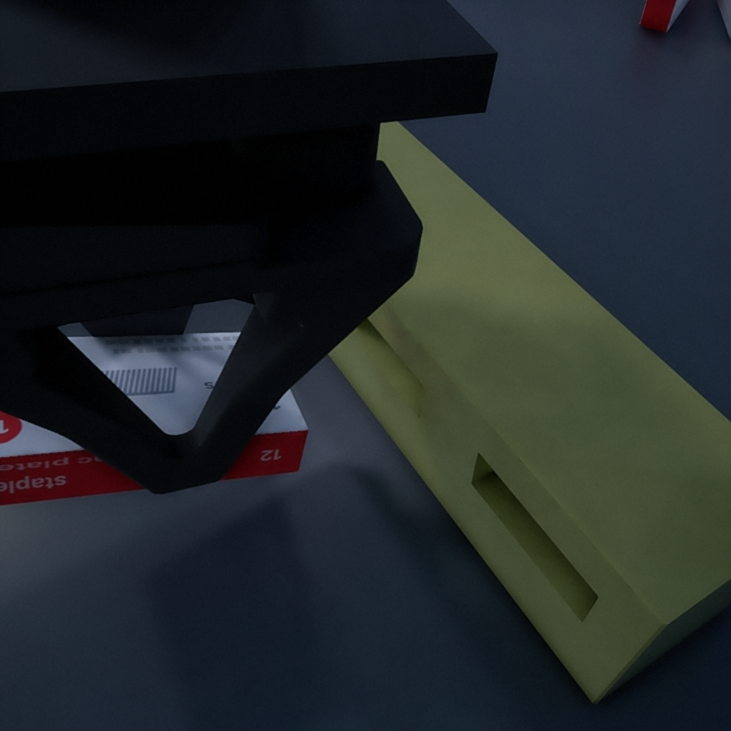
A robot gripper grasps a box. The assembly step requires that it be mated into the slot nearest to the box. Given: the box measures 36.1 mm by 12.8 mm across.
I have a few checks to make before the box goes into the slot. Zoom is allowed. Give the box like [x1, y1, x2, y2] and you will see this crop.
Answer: [110, 170, 540, 600]
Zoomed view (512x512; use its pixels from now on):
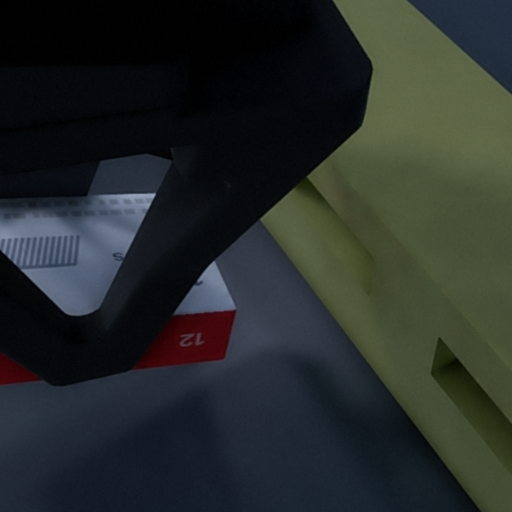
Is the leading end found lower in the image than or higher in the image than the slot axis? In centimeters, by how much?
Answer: Higher, 0.01 cm
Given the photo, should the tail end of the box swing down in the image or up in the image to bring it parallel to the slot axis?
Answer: Down
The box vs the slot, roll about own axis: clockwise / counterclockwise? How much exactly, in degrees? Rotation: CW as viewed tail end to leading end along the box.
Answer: Counterclockwise, 8°
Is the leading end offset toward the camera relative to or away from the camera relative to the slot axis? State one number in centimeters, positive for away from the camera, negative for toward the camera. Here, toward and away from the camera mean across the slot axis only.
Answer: -0.02
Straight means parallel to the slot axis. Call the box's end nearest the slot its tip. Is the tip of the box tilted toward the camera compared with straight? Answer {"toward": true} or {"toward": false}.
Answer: {"toward": false}
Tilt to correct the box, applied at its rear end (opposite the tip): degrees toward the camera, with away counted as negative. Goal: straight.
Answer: -8°
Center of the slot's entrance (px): (321, 216)
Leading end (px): (203, 271)
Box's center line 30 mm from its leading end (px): (45, 282)
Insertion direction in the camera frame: [0.85, -0.41, 0.33]
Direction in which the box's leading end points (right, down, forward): [0.91, -0.05, 0.42]
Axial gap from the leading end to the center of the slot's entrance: 2.72 cm
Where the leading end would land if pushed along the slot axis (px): (321, 215)
